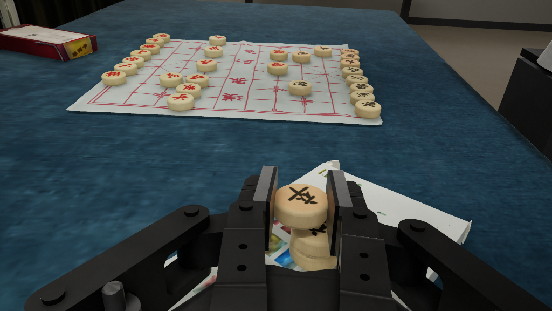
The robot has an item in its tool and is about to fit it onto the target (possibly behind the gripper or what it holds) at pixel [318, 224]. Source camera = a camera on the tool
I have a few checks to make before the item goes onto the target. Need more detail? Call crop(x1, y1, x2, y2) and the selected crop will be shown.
crop(230, 130, 370, 270)
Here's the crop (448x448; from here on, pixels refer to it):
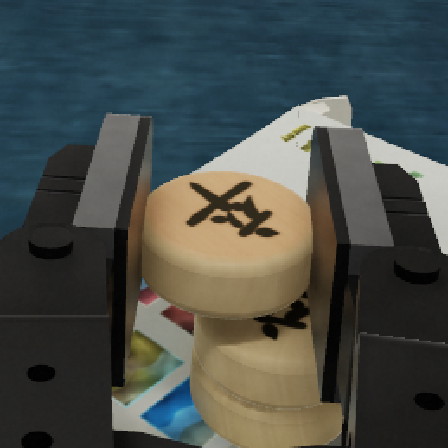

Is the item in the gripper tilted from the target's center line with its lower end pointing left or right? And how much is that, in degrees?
right, 1°

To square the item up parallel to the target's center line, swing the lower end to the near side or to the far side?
far side

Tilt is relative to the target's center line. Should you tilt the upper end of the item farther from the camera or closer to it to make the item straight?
closer

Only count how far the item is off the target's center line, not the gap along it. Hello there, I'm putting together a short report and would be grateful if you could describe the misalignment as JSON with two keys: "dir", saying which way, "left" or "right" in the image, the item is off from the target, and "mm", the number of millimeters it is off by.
{"dir": "left", "mm": 9}

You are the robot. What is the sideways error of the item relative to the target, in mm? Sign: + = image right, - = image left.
-9 mm
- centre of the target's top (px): (283, 300)
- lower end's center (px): (224, 269)
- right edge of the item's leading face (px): (312, 278)
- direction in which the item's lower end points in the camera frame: [-0.03, 0.89, 0.45]
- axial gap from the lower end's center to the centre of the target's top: 5 mm
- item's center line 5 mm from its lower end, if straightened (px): (227, 242)
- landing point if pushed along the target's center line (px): (222, 294)
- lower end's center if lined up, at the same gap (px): (286, 275)
